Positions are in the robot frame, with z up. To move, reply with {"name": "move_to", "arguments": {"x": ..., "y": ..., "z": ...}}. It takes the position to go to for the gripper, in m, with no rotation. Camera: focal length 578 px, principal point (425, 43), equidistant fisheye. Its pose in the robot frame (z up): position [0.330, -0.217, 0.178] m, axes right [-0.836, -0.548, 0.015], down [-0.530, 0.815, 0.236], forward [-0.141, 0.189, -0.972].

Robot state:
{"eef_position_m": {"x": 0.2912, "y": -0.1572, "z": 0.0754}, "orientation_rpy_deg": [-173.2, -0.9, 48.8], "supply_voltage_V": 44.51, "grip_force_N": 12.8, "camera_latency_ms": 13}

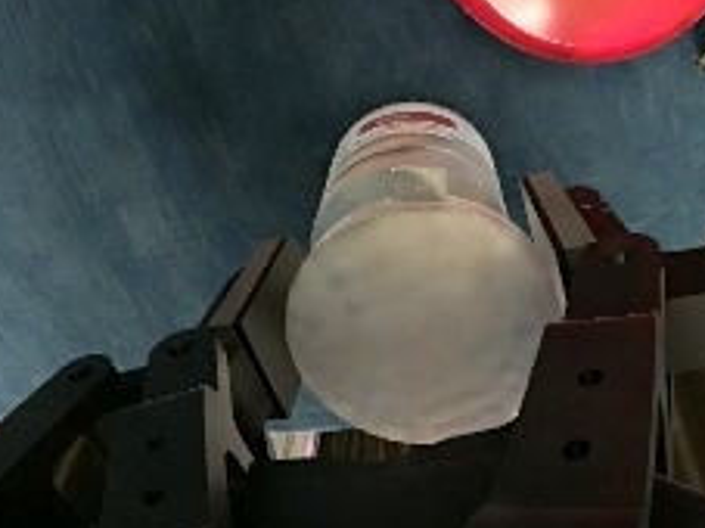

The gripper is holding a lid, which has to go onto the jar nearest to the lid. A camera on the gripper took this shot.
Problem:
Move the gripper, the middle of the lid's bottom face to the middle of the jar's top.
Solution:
{"name": "move_to", "arguments": {"x": 0.2926, "y": -0.1542, "z": 0.0515}}
